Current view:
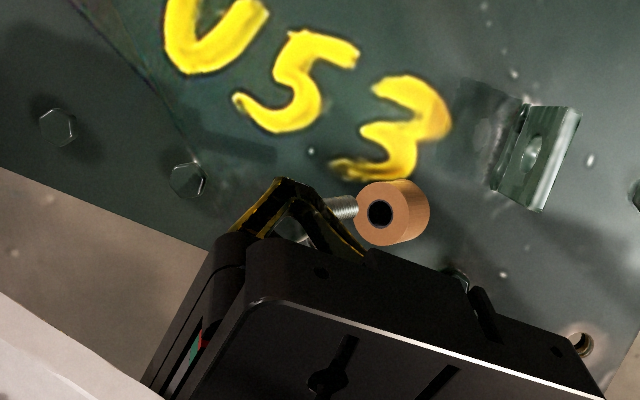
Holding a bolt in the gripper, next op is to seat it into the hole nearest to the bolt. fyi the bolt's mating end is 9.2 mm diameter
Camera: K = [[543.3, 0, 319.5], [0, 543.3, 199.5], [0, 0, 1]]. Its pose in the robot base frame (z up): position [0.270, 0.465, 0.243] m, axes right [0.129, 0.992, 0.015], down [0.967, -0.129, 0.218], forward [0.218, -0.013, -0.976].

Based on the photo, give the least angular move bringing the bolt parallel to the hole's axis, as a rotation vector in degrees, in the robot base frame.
[-5, -2, -3]

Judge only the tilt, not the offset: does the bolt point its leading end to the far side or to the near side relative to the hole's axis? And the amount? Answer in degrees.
5° to the near side

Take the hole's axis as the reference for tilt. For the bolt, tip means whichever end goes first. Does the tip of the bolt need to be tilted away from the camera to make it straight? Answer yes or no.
yes

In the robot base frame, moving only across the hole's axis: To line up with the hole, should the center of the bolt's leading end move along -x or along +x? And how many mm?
4 mm +x

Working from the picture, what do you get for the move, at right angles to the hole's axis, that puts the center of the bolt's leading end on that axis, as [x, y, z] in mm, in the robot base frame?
[4.3, -1.4, 0.2]

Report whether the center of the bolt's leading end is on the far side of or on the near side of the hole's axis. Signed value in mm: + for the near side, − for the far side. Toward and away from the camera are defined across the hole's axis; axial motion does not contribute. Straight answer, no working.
2

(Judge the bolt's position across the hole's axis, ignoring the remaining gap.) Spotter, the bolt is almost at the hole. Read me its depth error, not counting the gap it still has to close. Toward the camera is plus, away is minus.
+2 mm
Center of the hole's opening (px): [379, 214]
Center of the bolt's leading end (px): [349, 206]
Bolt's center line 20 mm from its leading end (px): [316, 212]
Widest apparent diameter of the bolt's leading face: 25 px
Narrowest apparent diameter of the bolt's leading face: 20 px
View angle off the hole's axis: 27°
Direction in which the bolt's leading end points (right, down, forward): [0.62, -0.09, 0.78]
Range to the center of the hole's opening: 23.2 cm
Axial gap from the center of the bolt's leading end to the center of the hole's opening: 27 mm
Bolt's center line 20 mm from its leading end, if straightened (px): [320, 209]
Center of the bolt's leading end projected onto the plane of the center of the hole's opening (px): [382, 203]
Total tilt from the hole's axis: 6°
